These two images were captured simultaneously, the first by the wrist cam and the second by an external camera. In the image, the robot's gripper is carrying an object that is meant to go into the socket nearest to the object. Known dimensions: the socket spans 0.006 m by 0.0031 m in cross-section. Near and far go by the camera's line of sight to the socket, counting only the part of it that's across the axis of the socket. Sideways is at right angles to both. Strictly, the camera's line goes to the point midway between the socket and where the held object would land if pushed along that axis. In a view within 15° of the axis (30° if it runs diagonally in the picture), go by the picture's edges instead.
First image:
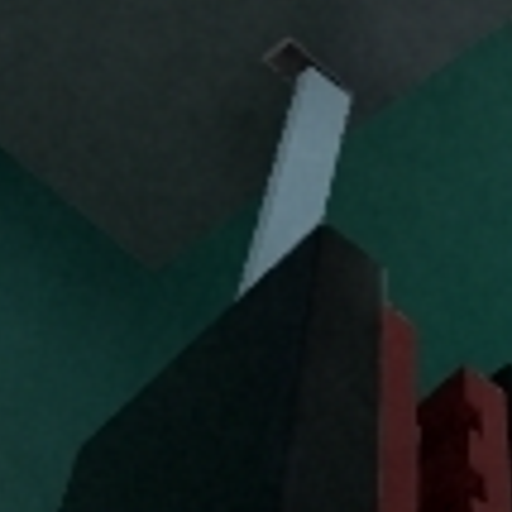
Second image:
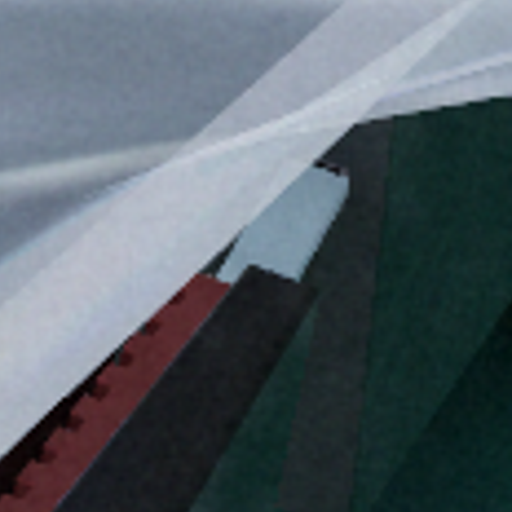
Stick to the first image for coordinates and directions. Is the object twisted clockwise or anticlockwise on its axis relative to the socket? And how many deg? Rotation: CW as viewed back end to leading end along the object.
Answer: Clockwise, 2°

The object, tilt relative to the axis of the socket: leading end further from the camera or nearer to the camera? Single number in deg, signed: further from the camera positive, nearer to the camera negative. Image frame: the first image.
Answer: -1

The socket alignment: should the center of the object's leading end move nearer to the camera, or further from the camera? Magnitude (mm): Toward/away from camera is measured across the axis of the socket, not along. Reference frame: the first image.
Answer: 0.0 mm

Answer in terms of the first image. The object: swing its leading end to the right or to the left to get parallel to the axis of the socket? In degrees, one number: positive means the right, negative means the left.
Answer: 5

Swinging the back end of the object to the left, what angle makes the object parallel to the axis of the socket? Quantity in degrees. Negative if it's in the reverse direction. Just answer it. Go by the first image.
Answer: 5
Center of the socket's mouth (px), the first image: [307, 75]
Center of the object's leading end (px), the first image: [325, 85]
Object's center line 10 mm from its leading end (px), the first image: [298, 188]
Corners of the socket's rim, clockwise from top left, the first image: [267, 60], [291, 42], [347, 90], [323, 107]
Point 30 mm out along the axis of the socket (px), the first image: [168, 418]
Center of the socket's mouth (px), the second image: [295, 171]
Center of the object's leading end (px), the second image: [316, 175]
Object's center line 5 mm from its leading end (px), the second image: [288, 225]
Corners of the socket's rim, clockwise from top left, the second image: [254, 136], [340, 170], [336, 206], [251, 172]
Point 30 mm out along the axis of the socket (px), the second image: [78, 474]
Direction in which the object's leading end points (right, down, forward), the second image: [0.37, -0.64, 0.67]
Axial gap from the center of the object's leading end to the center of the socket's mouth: 0.2 mm
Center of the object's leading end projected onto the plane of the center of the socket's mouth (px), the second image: [318, 173]
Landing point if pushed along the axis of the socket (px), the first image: [326, 83]

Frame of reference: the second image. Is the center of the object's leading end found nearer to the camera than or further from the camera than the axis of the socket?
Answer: Nearer

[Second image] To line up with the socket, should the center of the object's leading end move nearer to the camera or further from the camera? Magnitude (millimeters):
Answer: Further, 1.1 mm
